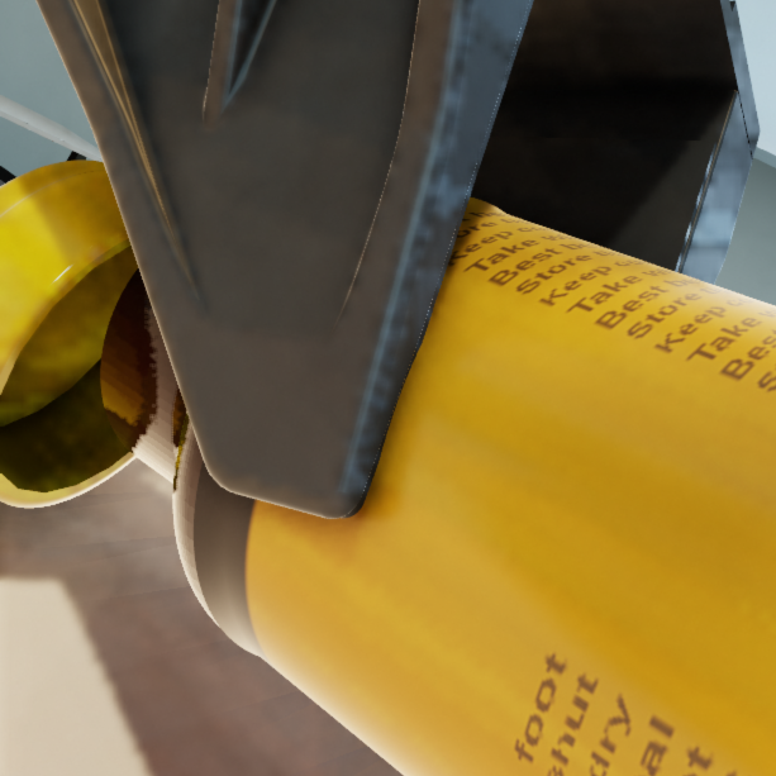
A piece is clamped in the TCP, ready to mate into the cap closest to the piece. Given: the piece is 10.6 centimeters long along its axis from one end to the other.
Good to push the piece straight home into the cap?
No. Swing the piece's back end 3.5° down in the image and 20.3° away from the camera, pivoting on its leading end. Move the piece 0.94 cm down in the image. Then guide it straight in.
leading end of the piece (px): (225,343)
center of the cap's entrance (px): (120,367)
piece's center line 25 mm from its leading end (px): (379,429)
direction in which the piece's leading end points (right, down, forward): [-0.73, -0.37, 0.57]
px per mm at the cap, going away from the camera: 4.3
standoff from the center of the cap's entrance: 0.87 cm
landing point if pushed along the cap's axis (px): (171,304)
